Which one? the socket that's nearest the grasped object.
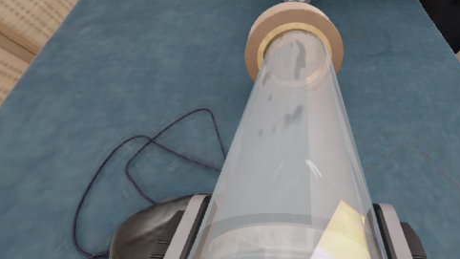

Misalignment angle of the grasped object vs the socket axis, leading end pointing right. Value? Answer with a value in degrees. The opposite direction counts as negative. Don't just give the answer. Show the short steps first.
Leading end at (297, 62)
50 mm back along its center line: (296, 89)
If it were straight, that would be at (304, 89)
The difference has a component of 7.5 px left
At about 1.21 px/mm, that's 7.5 / 1.21 = 6.2 mm
Its tail end leans asin(6.2 / 50) = 7° that way, so its leading end points right
So: 7

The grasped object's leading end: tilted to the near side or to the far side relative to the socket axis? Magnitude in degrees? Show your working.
Leading end at (297, 62)
50 mm back along its center line: (296, 89)
If it were straight, that would be at (304, 89)
The difference has a component of 1.9 px to the near side
At about 0.99 px/mm, that's 1.9 / 0.99 = 1.9 mm
Its tail end leans asin(1.9 / 50) = 2° that way, so its leading end points to the far side
So: Far side, 2°

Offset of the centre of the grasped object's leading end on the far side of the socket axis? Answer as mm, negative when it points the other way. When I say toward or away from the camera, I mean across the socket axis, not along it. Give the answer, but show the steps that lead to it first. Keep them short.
Leading end at (297, 62), socket at (294, 60)
Gap along the axis ≈ 13.3 mm
Pushed straight in, it lands at (296, 57)
Its miss has a component of 3.2 px to the near side
Scale that way ≈ 0.83 px/mm
Offset = 3.2 / 0.83 = 3.9 mm
So: -3.9
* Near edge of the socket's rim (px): (287, 29)
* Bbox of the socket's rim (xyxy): [262, 28, 326, 87]
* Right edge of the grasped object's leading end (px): (329, 56)
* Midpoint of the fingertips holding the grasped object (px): (290, 209)
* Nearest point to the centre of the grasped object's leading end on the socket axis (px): (296, 66)
